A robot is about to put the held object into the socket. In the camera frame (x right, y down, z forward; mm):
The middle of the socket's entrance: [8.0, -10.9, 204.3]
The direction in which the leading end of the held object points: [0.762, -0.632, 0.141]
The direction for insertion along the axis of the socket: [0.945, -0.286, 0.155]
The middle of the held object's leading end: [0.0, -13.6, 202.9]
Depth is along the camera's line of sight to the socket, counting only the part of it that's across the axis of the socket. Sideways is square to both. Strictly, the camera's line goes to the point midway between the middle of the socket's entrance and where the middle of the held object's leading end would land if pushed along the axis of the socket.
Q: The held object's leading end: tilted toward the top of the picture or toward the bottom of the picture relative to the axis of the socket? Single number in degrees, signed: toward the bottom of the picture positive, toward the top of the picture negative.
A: -23

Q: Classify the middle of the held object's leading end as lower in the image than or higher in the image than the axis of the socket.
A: higher

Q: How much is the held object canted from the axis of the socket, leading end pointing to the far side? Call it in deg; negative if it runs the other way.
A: +1
